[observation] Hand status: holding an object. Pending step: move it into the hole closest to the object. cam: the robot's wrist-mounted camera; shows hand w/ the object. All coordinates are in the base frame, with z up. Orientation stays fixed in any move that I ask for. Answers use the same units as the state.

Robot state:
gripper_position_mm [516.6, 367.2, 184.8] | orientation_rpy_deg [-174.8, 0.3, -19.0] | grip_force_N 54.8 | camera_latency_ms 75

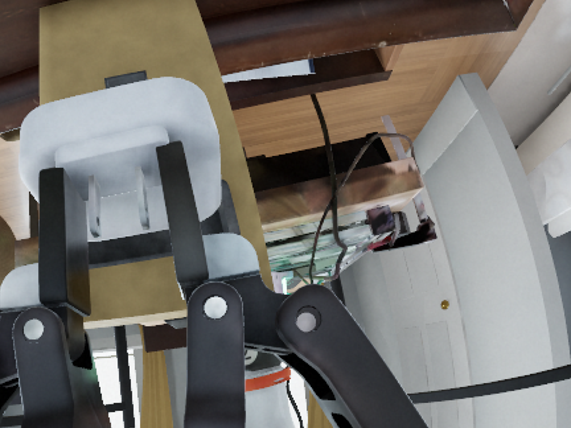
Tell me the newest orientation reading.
[-174.8, 0.3, -19.0]
